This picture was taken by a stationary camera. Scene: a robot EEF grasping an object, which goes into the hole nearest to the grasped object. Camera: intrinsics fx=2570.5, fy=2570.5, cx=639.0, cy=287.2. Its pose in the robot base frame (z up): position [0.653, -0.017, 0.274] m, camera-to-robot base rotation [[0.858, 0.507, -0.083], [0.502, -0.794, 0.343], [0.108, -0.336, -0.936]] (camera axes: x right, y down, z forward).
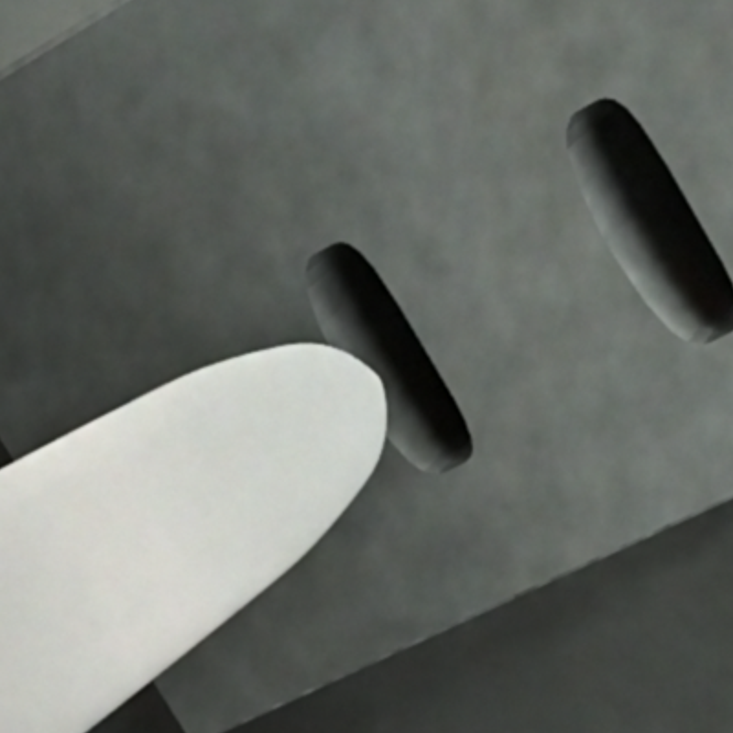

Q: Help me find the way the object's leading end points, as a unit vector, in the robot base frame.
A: [0.09, 0.68, -0.73]
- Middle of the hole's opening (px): [383, 362]
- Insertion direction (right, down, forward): [0.27, -0.31, 0.91]
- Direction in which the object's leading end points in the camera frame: [0.34, -0.25, 0.91]

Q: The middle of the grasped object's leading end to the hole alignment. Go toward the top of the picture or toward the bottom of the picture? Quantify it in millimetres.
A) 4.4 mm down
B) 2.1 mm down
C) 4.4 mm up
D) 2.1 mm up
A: A

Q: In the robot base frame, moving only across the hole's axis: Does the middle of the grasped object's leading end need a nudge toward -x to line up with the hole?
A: Yes
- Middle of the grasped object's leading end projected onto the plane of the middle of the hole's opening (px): [447, 313]

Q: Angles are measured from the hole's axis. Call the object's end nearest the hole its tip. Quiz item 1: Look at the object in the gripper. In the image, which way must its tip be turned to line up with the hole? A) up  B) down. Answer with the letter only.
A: A

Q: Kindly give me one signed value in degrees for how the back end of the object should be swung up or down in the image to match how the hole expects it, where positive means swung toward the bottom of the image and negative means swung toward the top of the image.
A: +3°

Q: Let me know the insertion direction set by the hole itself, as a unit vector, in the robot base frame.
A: [0.00, 0.69, -0.72]
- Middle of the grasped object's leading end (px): [370, 385]
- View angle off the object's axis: 31°
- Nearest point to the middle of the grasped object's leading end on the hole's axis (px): [303, 436]
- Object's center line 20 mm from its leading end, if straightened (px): [254, 494]

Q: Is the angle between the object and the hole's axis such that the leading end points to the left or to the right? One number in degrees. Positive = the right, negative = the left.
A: 4

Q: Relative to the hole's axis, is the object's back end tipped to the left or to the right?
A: Left
